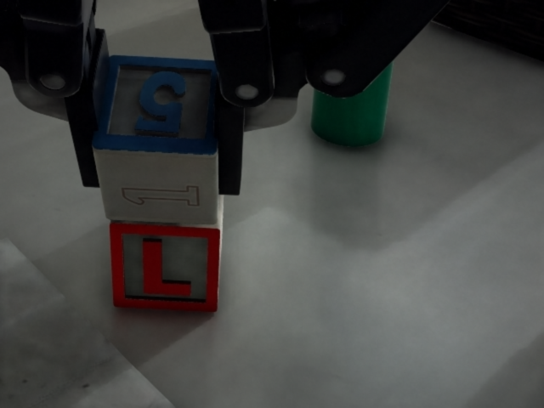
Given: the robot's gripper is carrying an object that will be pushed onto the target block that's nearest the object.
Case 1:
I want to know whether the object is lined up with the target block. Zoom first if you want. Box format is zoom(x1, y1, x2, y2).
zoom(50, 20, 300, 270)
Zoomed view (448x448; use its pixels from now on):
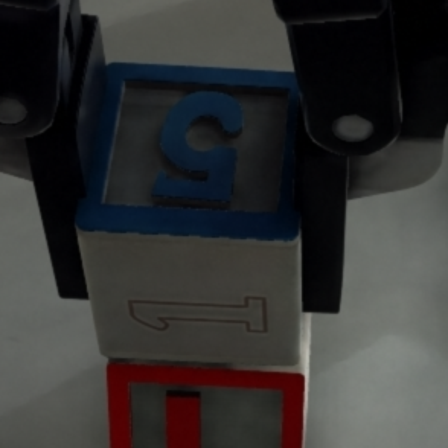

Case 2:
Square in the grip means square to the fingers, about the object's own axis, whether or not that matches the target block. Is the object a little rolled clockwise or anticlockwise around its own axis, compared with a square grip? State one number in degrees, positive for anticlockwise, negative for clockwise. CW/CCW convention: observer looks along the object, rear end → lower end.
0

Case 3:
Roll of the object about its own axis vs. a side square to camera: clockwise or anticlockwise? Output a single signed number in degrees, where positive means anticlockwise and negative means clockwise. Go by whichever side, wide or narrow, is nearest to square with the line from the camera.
-9

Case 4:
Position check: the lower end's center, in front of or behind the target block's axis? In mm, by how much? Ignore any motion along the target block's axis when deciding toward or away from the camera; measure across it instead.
in front, 3.3 mm

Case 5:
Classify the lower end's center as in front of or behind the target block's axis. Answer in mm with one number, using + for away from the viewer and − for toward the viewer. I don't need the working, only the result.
-3.3

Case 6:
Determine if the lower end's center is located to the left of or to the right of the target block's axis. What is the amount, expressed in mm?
left, 0.9 mm

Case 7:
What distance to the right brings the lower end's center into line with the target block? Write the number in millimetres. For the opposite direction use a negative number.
0.9

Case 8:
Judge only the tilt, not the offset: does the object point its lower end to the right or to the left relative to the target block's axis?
right

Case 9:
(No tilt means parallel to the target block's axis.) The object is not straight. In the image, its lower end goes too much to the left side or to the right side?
right

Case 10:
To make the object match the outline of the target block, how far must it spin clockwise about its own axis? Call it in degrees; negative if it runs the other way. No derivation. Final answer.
-1

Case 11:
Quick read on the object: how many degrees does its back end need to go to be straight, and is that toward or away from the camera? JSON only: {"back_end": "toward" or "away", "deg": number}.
{"back_end": "away", "deg": 21}

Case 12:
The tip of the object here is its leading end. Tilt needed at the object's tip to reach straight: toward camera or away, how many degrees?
Toward, 21°

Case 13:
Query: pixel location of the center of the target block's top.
(215, 311)

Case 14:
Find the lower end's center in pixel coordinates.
(208, 279)

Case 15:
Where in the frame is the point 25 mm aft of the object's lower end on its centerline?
(200, 171)

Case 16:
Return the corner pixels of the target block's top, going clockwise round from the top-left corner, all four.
(132, 255), (313, 265), (306, 373), (105, 363)

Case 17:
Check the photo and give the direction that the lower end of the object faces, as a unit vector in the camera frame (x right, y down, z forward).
[-0.05, 0.56, 0.82]

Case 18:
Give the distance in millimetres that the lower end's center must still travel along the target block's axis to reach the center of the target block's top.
8.0 mm

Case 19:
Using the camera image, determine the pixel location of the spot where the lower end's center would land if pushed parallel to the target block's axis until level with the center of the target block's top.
(208, 323)

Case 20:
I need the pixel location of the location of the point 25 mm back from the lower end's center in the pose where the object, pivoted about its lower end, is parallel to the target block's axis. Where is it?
(208, 129)

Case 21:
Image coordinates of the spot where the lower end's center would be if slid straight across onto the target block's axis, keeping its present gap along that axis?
(215, 267)
